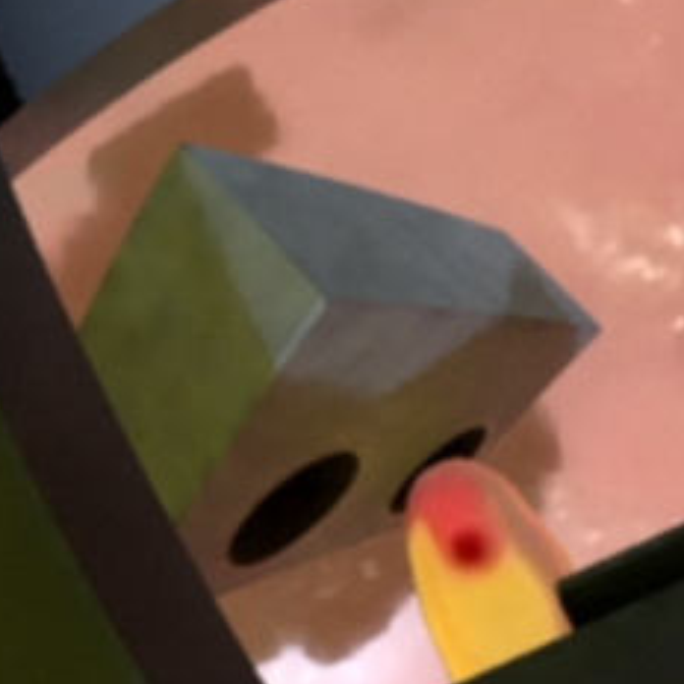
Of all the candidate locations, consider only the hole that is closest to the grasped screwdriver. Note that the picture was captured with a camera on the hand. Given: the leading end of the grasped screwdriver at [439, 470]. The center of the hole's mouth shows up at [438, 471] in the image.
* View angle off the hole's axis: 75 degrees
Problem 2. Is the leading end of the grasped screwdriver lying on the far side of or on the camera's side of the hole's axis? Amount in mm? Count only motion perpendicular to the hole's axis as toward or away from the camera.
Can't tell exactly from this view: probably between 9 mm to the camera's side and 1 mm to the far side. I'd look again from closer, or from another side.
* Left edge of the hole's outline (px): [390, 514]
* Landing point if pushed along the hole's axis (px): [435, 466]
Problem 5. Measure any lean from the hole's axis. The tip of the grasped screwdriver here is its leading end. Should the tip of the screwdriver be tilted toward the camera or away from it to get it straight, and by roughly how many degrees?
Toward the camera, 9°
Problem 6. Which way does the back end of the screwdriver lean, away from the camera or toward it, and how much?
Toward the camera, 9 degrees.
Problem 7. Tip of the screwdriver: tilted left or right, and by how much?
Right by 15°
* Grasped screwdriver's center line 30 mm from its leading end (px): [507, 612]
